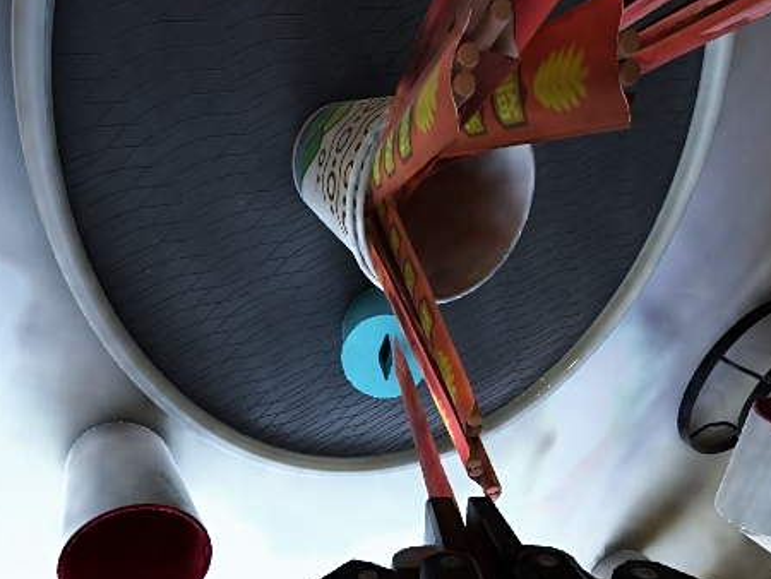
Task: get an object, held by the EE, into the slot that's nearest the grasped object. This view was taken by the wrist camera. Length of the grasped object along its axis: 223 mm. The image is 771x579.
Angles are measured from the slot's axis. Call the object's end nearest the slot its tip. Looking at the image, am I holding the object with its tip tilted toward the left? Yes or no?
Yes

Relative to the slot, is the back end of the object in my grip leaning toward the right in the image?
Yes

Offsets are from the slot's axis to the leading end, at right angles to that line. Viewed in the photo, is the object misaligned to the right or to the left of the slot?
Right

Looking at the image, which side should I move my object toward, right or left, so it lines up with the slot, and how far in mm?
Left, 5.7 mm

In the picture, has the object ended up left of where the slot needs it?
No

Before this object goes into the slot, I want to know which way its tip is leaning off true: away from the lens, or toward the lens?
Away from the lens

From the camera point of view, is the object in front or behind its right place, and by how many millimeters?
In front, 3.1 mm

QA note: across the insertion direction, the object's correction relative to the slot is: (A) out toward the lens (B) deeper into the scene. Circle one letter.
B
